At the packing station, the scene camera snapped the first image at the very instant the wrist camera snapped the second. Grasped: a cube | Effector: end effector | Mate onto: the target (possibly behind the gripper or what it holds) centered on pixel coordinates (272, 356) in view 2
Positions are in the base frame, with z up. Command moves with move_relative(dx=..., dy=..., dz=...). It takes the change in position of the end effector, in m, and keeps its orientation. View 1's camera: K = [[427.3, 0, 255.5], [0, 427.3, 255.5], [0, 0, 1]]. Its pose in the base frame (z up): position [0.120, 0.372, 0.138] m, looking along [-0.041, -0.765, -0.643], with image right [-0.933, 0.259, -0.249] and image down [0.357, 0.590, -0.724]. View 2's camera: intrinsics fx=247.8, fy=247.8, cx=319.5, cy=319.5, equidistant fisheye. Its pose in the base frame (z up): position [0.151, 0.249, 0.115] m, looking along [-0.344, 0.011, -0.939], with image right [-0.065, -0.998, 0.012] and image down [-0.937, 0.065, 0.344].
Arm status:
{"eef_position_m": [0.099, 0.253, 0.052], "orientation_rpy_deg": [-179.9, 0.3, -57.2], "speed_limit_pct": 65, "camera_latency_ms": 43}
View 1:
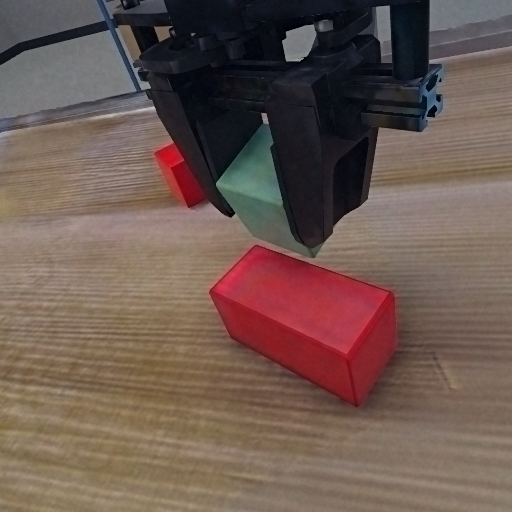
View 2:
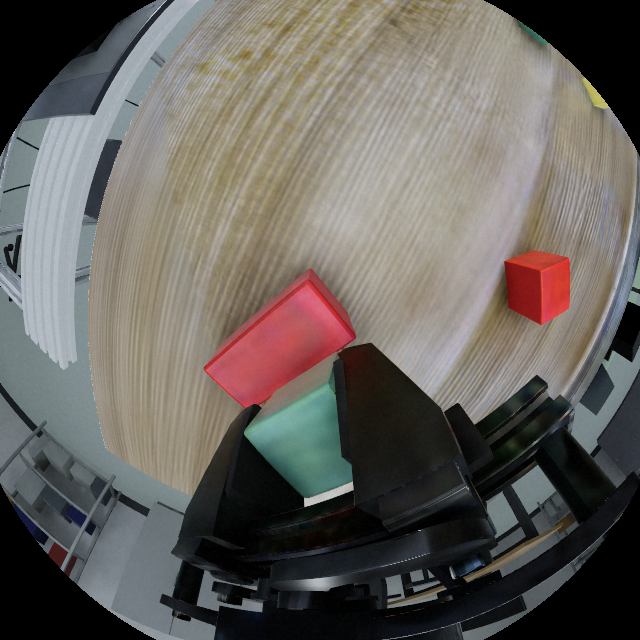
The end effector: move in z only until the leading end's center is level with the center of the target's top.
move_relative(dx=0.000, dy=0.000, dz=-0.013)

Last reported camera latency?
43 ms
